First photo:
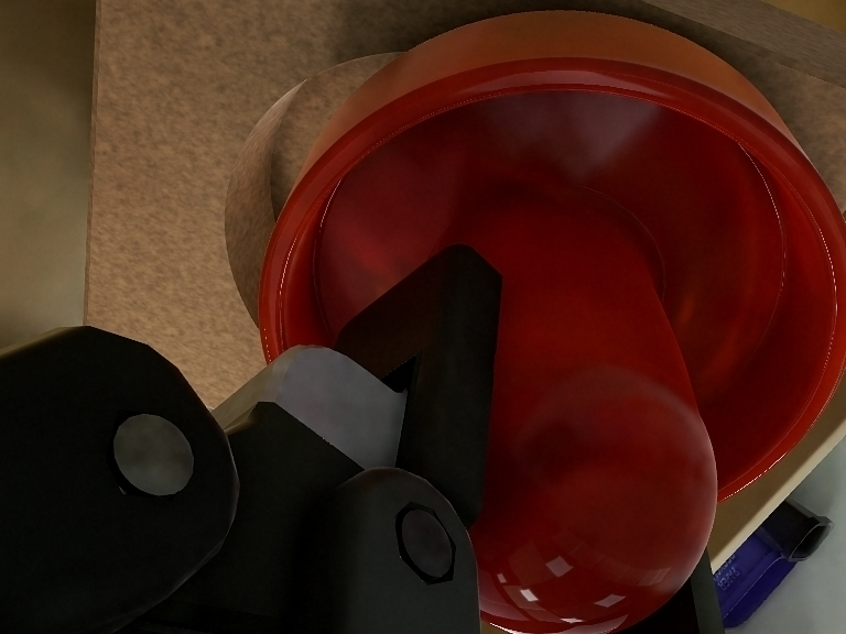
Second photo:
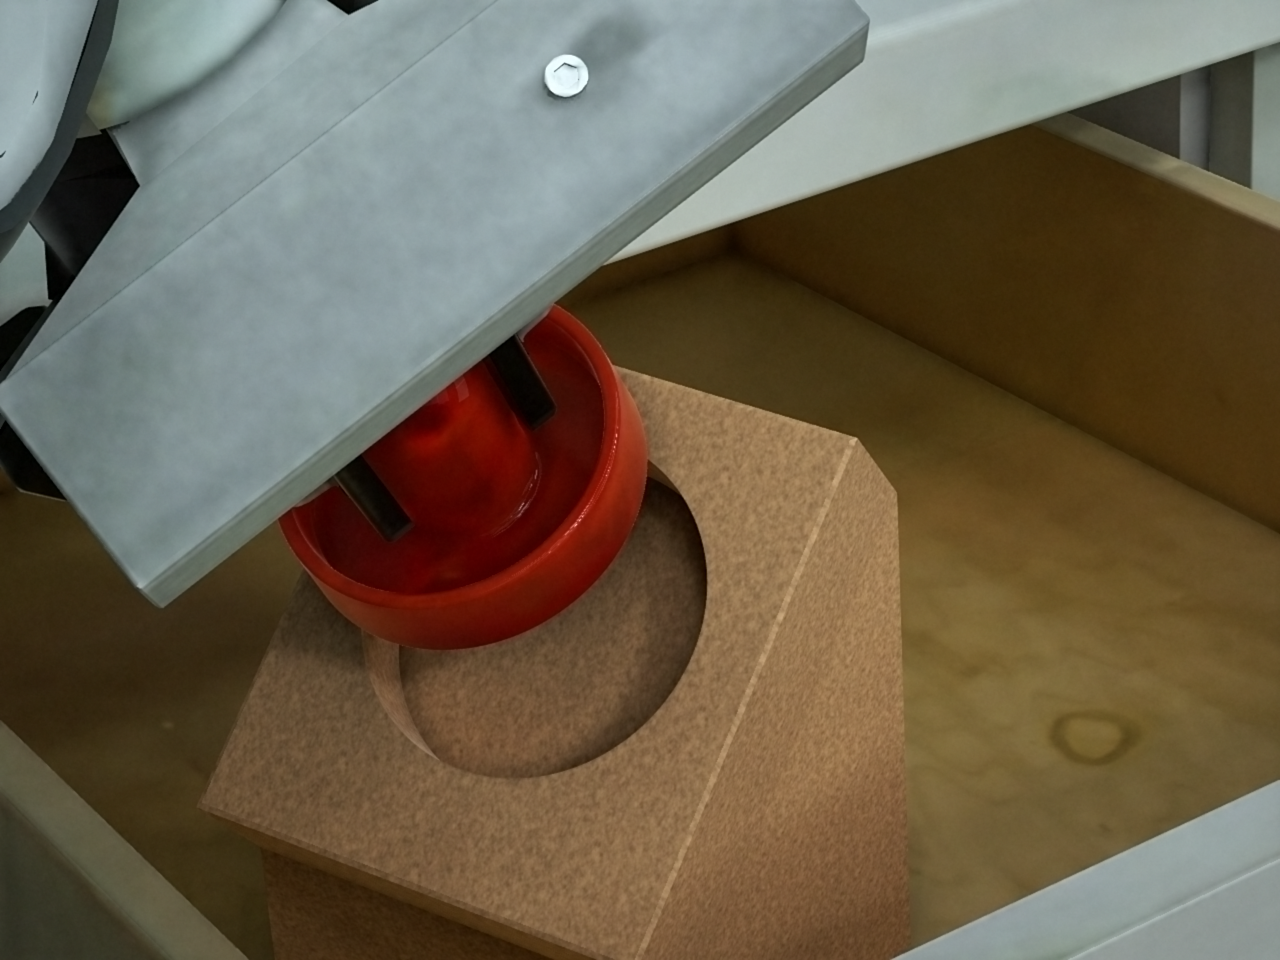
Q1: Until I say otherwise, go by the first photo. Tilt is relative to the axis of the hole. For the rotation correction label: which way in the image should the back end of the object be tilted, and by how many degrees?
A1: Left, 8.1°
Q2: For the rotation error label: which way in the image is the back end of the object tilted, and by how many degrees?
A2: Right, 8.1°
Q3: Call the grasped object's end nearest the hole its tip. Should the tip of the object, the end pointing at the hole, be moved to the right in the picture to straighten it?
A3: Yes
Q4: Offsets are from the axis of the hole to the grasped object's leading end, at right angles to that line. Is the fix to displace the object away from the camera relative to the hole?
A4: Yes
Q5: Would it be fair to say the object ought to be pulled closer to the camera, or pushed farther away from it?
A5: pushed
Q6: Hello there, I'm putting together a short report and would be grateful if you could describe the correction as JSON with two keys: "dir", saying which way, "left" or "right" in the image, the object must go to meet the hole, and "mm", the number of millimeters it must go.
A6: {"dir": "left", "mm": 16.5}
